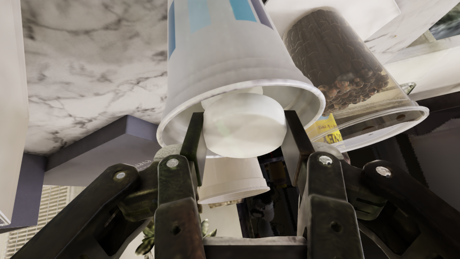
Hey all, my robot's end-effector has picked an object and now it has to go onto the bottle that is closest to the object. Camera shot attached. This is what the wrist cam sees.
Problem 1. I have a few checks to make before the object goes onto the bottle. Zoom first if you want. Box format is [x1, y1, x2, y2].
[170, 30, 290, 150]
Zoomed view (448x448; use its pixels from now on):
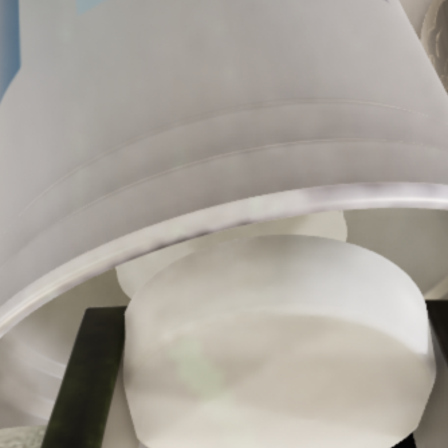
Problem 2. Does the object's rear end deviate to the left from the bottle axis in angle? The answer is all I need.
yes
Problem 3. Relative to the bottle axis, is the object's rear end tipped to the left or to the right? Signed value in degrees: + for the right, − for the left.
-8
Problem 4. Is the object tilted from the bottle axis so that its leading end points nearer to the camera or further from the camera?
further
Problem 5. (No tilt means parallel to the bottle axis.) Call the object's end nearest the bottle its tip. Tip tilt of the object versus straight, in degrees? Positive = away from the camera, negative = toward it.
+13°
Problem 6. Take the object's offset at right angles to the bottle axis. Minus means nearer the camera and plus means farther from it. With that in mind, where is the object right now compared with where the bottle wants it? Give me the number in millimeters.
-8 mm
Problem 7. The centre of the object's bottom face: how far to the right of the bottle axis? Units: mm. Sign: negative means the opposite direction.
4
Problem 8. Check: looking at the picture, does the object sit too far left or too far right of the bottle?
Too far right
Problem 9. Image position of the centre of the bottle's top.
[232, 260]
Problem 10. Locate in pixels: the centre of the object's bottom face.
[273, 338]
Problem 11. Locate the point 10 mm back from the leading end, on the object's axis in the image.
[276, 392]
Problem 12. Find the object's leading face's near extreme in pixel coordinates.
[256, 232]
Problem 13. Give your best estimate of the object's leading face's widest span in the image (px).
306 px
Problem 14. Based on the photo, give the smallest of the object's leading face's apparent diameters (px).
183 px
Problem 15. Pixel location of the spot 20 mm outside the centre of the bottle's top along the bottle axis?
[255, 364]
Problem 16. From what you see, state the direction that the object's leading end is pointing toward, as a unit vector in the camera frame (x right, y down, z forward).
[-0.02, -0.83, 0.56]
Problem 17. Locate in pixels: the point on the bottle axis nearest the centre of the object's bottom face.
[255, 362]
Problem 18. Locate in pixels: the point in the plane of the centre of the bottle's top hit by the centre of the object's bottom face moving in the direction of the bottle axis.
[248, 231]
